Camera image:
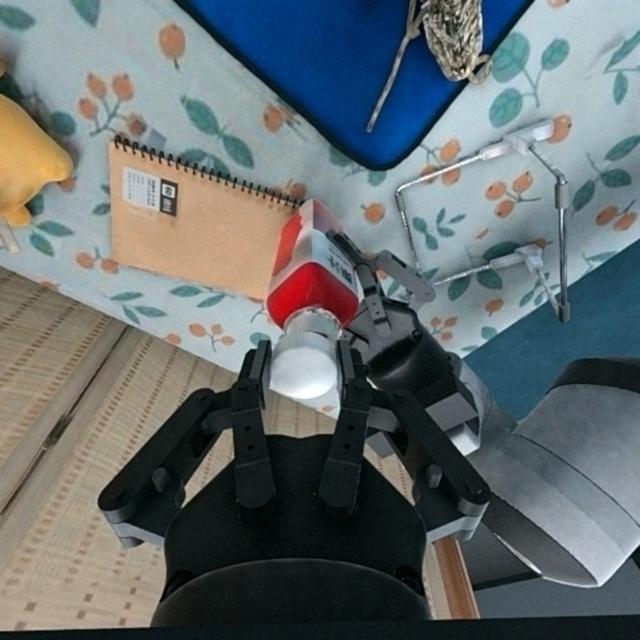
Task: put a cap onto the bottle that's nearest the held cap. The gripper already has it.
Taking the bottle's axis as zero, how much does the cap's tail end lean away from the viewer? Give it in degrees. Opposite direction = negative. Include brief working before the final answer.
Leading end at x=304, y=357
10 mm back along its center line: x=303, y=367
If it were straight, that would be at x=303, y=369
The difference has a component of 1.6 px toward the viewer
At about 1.09 px/mm, that's 1.6 / 1.09 = 1.5 mm
Its tail end leans asin(1.5 / 10) = 9° that way, so its leading end points away from the viewer
Answer: -9
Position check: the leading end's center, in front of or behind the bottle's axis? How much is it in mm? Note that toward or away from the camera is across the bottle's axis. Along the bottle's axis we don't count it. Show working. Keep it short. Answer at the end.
Leading end at x=304, y=357, bottle at x=312, y=348
Gap along the axis ≈ 7.5 mm
Pushed straight on, it lands at x=304, y=349
Its miss has a component of 0.6 px away from the viewer
Scale that way ≈ 1.08 px/mm
Offset = 0.6 / 1.08 = 0.6 mm
Answer: behind, 0.6 mm
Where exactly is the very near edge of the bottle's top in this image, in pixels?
x=312, y=329
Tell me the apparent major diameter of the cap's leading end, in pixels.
64 px
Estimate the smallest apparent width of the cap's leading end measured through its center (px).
51 px
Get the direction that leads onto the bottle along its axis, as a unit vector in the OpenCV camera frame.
[-0.02, -0.64, 0.77]
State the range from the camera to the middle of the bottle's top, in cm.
20.8 cm
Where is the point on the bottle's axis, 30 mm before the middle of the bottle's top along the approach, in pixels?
x=312, y=385
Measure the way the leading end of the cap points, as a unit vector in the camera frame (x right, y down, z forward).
[-0.02, -0.52, 0.85]
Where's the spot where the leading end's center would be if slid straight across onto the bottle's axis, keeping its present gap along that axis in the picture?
x=312, y=357
